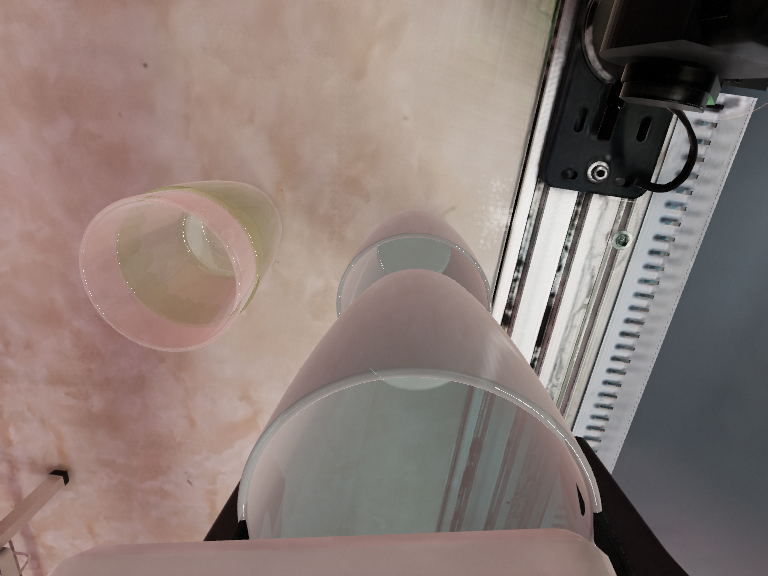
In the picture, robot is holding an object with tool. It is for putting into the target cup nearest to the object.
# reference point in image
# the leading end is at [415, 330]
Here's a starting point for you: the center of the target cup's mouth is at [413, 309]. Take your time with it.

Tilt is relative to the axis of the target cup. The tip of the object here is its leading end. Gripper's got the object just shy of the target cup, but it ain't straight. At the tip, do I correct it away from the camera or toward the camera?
Toward
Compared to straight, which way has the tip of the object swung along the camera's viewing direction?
Away from the camera
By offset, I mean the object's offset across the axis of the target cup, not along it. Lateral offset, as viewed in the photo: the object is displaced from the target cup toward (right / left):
Right
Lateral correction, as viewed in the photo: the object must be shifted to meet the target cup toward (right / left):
Left
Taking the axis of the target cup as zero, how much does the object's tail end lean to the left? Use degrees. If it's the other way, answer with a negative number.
0
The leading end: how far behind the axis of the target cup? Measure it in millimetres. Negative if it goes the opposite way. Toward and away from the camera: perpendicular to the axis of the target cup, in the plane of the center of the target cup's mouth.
-3.9
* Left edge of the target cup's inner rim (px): [339, 308]
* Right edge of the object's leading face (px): [481, 331]
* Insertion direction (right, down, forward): [0.06, -0.36, 0.93]
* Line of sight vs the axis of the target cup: 23 degrees
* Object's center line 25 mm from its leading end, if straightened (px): [415, 358]
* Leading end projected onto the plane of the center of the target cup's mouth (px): [415, 302]
